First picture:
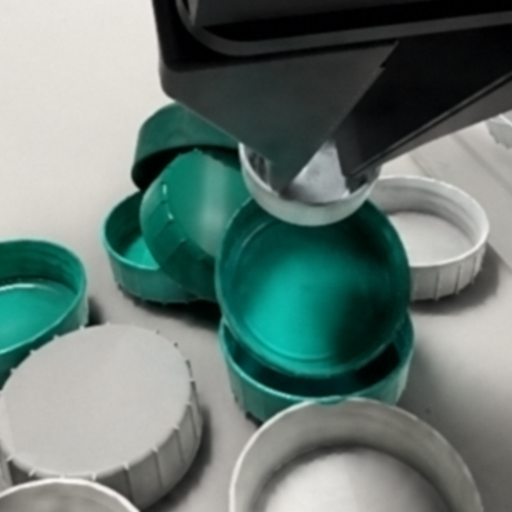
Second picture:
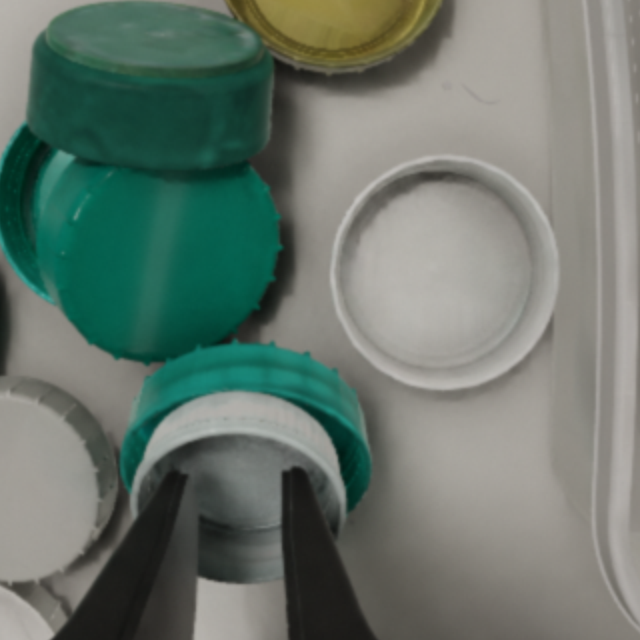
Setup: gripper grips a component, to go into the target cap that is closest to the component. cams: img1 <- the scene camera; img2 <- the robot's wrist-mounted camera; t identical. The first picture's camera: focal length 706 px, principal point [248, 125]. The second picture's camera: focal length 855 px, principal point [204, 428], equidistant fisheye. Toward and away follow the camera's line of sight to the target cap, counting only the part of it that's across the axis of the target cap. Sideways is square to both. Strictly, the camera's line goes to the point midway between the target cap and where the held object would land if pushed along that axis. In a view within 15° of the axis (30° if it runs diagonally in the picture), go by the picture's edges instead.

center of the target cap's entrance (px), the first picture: [313, 270]
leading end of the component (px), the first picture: [306, 172]
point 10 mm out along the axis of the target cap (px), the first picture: [322, 257]
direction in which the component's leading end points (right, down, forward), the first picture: [-0.03, 0.60, 0.80]
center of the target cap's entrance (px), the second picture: [244, 476]
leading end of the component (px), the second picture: [242, 462]
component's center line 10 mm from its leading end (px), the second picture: [237, 513]
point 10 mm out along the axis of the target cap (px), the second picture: [242, 528]
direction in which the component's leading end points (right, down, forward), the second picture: [0.09, -0.63, 0.77]
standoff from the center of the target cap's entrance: 10.7 mm
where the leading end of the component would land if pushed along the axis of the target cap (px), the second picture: [244, 403]
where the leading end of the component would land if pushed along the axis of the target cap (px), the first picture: [299, 191]

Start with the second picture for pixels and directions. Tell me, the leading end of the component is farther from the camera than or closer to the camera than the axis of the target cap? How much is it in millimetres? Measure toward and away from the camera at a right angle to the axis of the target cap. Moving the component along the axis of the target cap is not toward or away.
17.6 mm closer

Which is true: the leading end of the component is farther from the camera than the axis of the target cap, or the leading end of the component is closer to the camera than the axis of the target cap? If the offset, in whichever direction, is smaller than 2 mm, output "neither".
closer

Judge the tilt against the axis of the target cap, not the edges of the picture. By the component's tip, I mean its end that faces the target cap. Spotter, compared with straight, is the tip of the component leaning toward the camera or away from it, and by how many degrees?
Away from the camera, 11°

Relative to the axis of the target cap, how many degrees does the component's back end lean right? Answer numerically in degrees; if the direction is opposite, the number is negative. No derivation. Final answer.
-1
